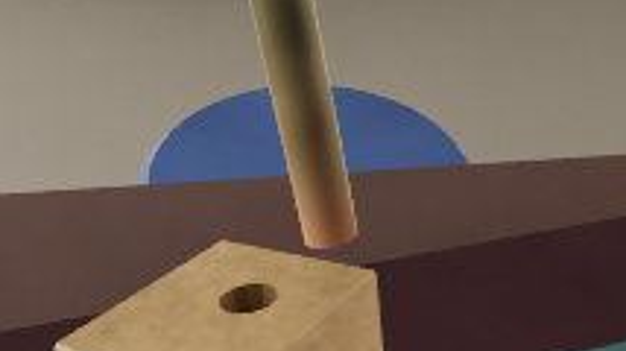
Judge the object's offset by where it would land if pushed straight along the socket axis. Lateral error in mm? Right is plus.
10.4 mm
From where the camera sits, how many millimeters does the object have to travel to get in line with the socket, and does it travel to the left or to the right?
10.4 mm, to the left
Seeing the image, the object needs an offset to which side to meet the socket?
The left
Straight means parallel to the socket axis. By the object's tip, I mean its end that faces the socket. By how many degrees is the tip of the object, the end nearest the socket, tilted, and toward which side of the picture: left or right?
4.5° to the right
